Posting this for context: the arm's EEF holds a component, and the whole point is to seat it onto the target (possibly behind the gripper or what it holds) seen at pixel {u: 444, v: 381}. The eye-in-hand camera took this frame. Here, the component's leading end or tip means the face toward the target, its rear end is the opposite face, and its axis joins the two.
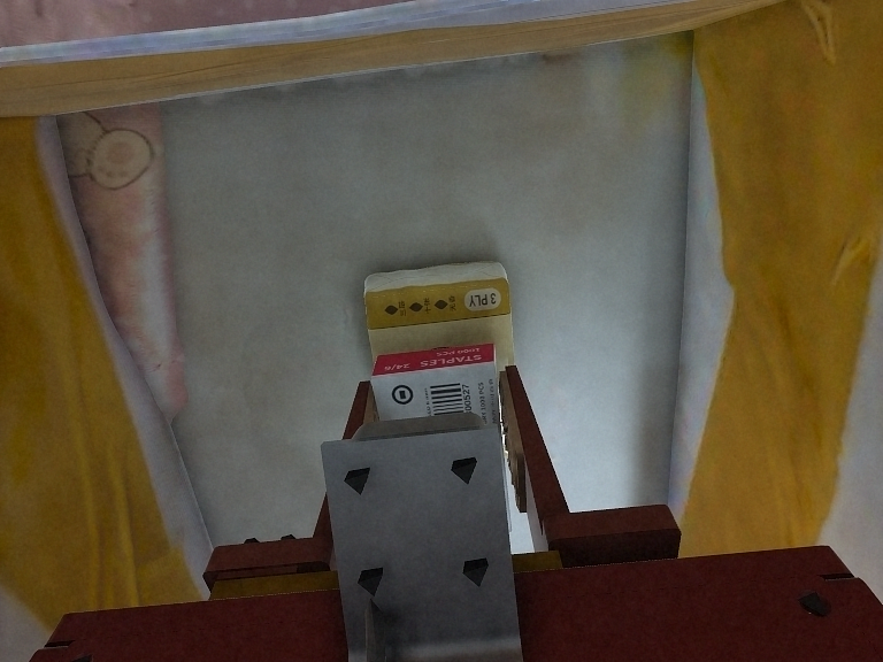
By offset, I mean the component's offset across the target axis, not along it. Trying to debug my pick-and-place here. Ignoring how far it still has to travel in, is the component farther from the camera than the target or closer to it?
Farther
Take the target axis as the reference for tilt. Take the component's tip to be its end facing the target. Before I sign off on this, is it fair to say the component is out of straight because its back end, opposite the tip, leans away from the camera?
Yes
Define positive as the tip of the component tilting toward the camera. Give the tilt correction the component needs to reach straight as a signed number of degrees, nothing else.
-3.3
